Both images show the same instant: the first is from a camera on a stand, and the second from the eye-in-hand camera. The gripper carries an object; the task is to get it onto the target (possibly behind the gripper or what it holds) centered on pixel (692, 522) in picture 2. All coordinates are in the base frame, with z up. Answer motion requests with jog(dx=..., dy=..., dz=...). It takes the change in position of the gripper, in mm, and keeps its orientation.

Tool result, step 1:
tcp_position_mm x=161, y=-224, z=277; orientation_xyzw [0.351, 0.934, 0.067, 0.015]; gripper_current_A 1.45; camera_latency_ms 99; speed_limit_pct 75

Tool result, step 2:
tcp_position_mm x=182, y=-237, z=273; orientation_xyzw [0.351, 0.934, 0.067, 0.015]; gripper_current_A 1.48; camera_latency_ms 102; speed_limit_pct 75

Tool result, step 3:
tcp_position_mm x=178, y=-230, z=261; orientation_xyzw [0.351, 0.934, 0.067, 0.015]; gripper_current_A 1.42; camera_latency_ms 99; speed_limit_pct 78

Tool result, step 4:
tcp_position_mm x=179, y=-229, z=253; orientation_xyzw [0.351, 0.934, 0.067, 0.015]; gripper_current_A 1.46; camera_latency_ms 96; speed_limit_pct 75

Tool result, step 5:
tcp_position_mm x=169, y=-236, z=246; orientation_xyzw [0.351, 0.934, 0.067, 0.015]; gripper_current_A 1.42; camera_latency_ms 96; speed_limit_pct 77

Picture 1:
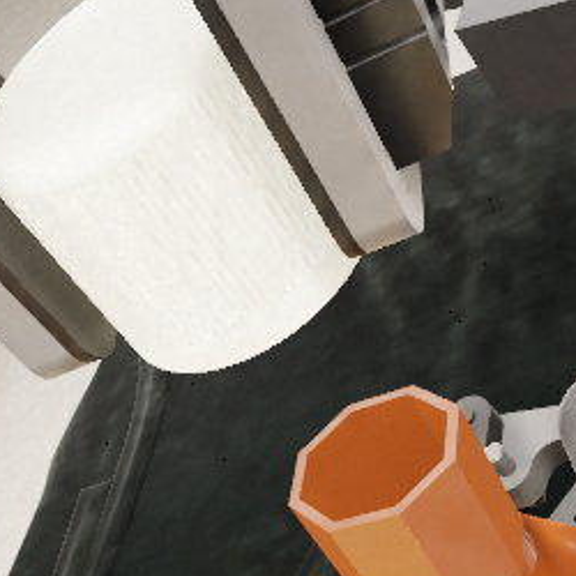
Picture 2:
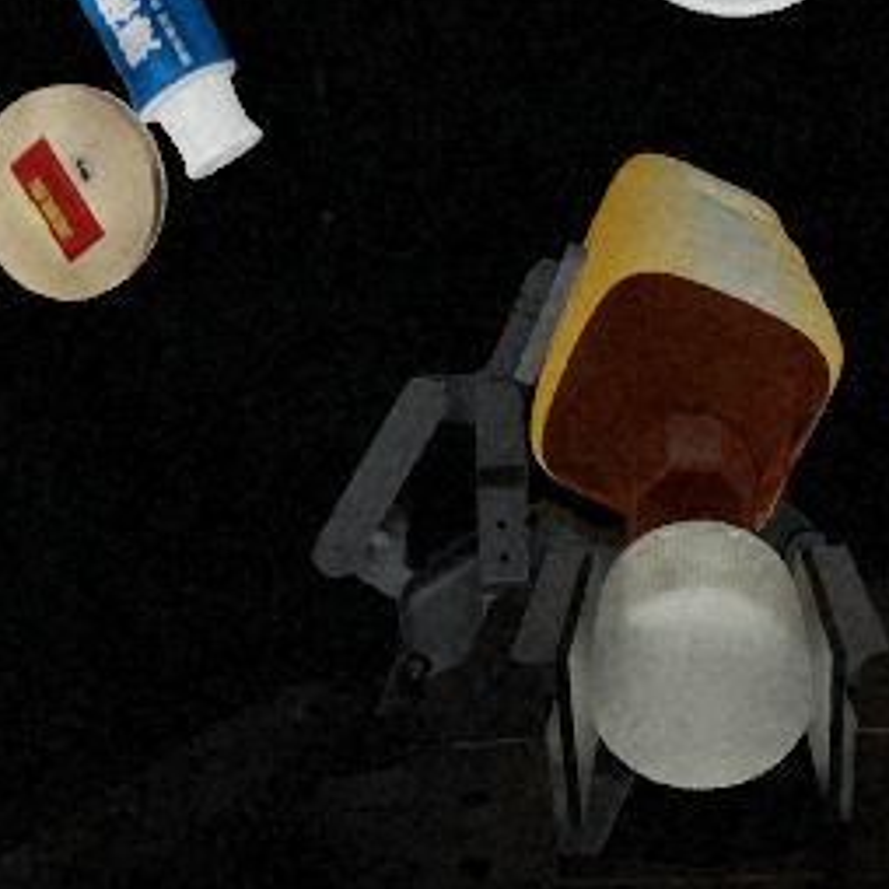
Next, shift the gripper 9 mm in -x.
jog(dx=-9, dy=0, dz=0)

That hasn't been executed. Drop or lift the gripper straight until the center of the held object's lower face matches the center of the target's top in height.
jog(dx=0, dy=0, dz=-30)

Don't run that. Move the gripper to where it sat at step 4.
jog(dx=10, dy=7, dz=7)
